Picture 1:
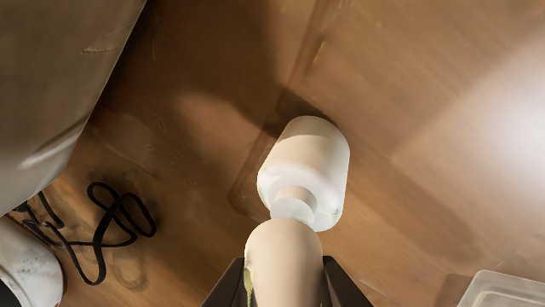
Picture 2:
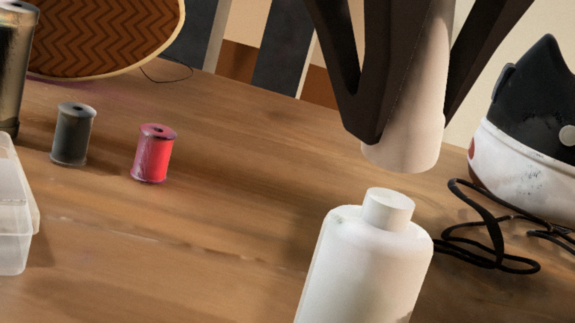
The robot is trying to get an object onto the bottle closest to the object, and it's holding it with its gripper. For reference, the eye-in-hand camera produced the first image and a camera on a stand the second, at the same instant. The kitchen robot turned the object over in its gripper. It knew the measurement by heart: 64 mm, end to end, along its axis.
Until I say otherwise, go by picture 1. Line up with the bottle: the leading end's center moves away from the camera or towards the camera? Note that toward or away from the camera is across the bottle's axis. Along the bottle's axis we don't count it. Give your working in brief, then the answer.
Picture 1: leading end at (283, 249), bottle at (291, 216)
Picture 2: leading end at (398, 152), bottle at (390, 197)
Let g be the gap along the axis, d the offset away from picture 1's camera, and s the offset to the right in picture 1
s ≈ 1.2 mm
In picture 1 it looks 10.8 mm out along the axis: 0.62 g + 0.78 d - 0.01 s = 10.8
In picture 2 it looks 14.1 mm out along the axis: 0.94 g + 0.29 d - 0.16 s = 14.1
Solving: g = 14.5 mm, d = 2.4 mm
=> towards

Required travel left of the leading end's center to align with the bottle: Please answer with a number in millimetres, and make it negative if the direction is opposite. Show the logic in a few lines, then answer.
Leading end at (283, 249), bottle at (291, 216)
Gap along the axis ≈ 14.4 mm
Pushed straight on, it lands at (293, 222)
Its miss has a component of 3.3 px right
Scale that way ≈ 2.85 px/mm
Offset = 3.3 / 2.85 = 1.2 mm
=> 1.2

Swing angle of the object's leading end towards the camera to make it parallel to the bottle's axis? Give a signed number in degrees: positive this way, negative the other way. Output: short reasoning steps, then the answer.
Leading end at (283, 249)
20 mm back along its center line: (283, 294)
If it were straight, that would be at (266, 299)
The difference has a component of 9.0 px towards the camera
At about 2.52 px/mm, that's 9.0 / 2.52 = 3.6 mm
Its back end leans asin(3.6 / 20) = 10° that way, so its leading end points away from the camera
=> 10

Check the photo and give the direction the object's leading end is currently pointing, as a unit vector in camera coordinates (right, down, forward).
[0.03, -0.34, 0.94]

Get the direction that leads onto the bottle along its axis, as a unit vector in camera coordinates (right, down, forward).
[0.26, -0.44, 0.86]

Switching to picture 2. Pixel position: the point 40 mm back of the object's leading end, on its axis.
(425, 33)

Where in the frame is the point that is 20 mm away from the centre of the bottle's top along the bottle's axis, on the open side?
(410, 139)

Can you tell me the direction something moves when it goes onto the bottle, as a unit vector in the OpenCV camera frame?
[-0.26, 0.91, 0.33]

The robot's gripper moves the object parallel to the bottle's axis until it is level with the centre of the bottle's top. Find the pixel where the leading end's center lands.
(384, 194)
